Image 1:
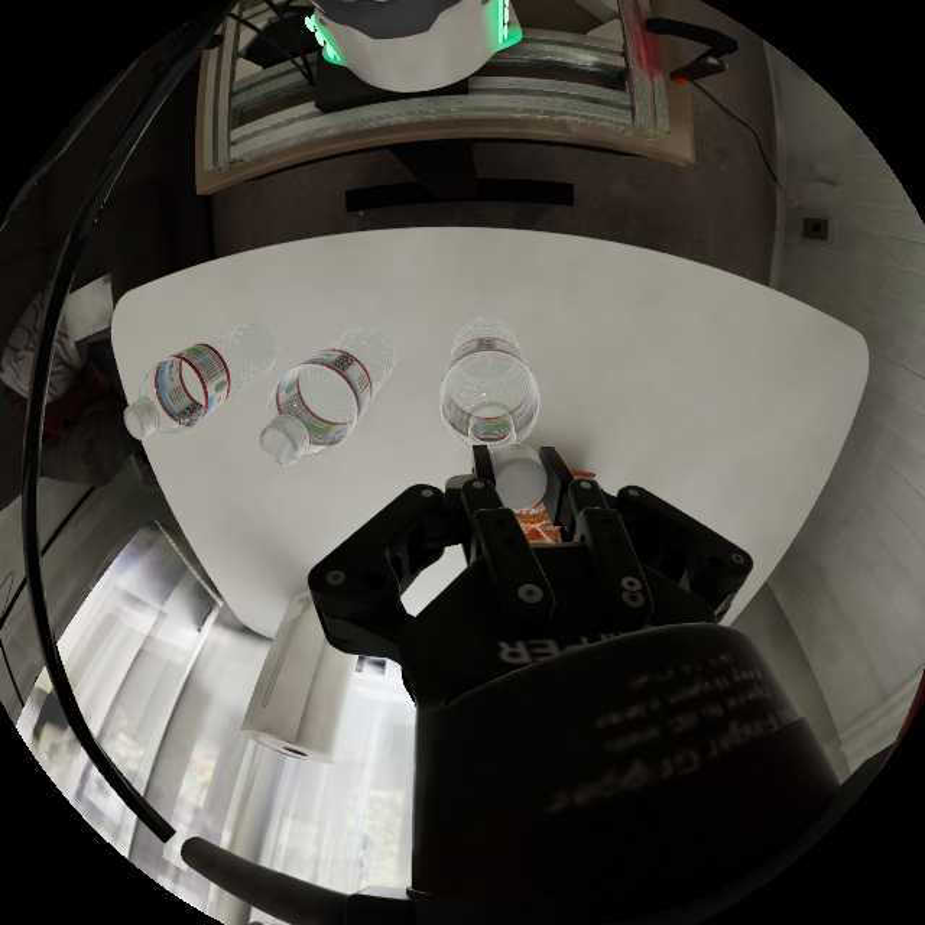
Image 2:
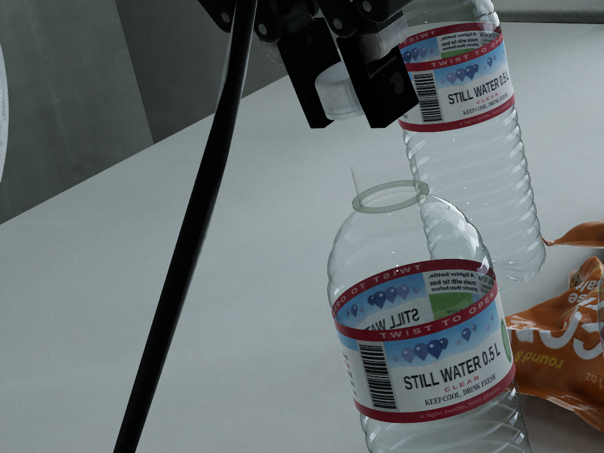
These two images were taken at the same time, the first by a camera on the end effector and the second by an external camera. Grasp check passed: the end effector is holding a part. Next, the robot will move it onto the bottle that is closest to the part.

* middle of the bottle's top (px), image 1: [491, 426]
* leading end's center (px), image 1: [513, 470]
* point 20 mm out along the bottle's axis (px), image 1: [492, 444]
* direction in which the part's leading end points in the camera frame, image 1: [-0.02, -0.44, 0.90]
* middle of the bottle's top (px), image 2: [390, 194]
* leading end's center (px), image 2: [360, 102]
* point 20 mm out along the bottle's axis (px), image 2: [378, 145]
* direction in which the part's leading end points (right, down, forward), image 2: [0.35, 0.87, 0.36]
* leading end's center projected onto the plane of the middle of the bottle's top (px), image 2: [380, 186]
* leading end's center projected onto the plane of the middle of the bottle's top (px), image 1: [508, 436]

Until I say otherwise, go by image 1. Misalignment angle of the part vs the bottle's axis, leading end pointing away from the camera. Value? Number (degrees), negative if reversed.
6

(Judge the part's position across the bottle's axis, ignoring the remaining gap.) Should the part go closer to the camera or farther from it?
Closer

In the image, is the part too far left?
No

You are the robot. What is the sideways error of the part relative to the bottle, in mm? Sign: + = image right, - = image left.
+9.0 mm

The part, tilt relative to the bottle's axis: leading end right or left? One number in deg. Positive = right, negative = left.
-5

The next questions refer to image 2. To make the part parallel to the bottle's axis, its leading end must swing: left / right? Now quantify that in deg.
left, 7°

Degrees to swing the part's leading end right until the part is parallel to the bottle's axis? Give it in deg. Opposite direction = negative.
-7

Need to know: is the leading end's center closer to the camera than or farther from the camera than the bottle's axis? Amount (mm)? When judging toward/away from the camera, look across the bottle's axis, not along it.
farther, 11.1 mm

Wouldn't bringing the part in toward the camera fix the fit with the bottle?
Yes
